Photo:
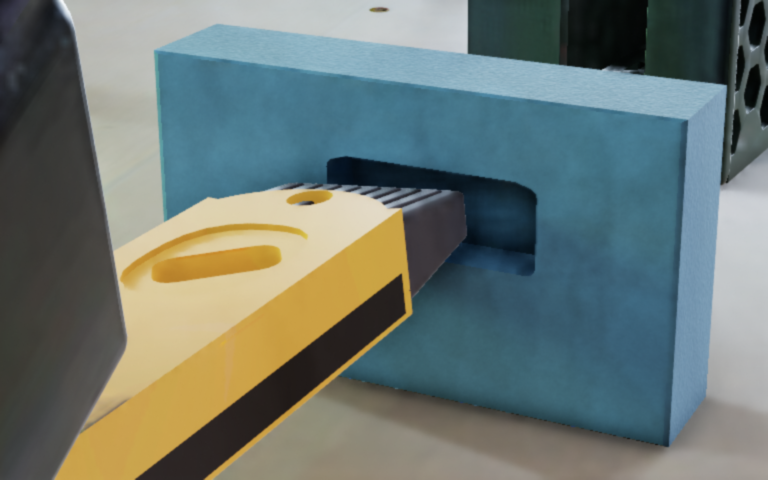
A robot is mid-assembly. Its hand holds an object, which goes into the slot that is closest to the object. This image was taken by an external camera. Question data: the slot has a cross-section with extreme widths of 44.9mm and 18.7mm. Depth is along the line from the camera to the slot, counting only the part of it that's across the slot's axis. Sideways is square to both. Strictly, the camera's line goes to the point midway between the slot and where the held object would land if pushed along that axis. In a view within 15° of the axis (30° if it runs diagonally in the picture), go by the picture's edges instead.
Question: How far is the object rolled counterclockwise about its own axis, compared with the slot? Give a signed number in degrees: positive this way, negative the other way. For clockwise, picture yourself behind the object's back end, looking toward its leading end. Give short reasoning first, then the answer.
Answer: Across its leading end, its midline runs from (375, 184) to (380, 231)
Matched to the slot, that would run from (377, 184) to (377, 231)
So it's rolled about 6° counterclockwise
Answer: 6

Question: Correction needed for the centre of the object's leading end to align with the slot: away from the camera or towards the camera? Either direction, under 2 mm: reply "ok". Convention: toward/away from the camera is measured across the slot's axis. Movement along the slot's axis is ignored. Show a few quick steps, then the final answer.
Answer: Leading end at (377, 207), slot at (428, 214)
Gap along the axis ≈ 0.1 mm
Pushed straight in, it lands at (377, 207)
Its miss has a component of 37.5 px away from the camera
Scale that way ≈ 4.29 px/mm
Offset = 37.5 / 4.29 = 8.7 mm
Answer: towards

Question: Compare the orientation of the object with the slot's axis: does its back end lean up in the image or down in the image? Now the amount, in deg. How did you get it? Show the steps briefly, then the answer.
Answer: Leading end at (377, 207)
50 mm back along its center line: (246, 297)
If it were straight, that would be at (247, 297)
The difference has a component of 0.7 px up in the image
At about 5.77 px/mm, that's 0.7 / 5.77 = 0.1 mm
Its back end leans asin(0.1 / 50) = 0° that way
Answer: 0°

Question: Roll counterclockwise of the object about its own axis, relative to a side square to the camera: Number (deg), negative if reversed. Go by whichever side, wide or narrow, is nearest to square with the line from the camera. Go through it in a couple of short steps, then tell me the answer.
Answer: Across its leading end, its midline runs from (375, 184) to (380, 231)
Square to the camera, that would run from (363, 187) to (391, 228)
So it's rolled about 33° clockwise
Answer: -33

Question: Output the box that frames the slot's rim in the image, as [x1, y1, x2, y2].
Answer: [326, 153, 537, 277]

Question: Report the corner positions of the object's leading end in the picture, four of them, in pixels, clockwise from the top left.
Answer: (289, 180), (466, 188), (470, 237), (294, 225)

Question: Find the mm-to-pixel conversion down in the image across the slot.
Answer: 5.1

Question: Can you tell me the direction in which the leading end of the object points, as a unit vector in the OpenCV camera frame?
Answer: [0.45, -0.33, 0.83]
